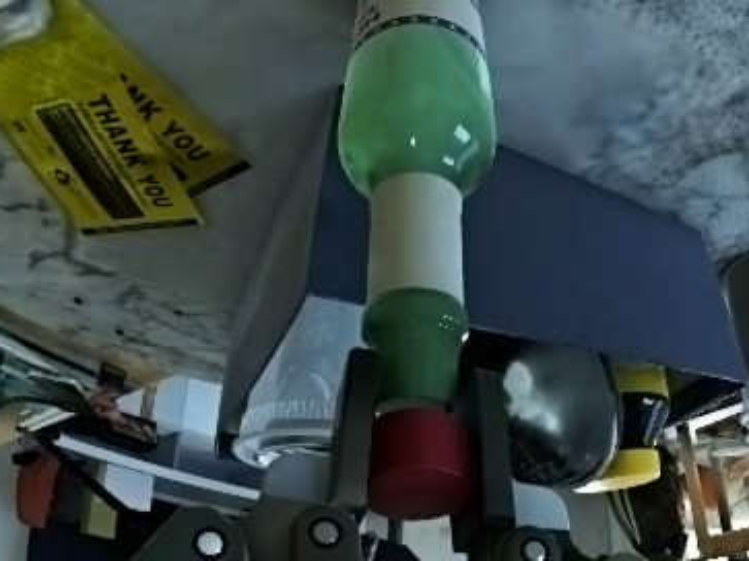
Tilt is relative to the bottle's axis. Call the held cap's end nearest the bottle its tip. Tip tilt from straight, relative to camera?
20° away from the camera.
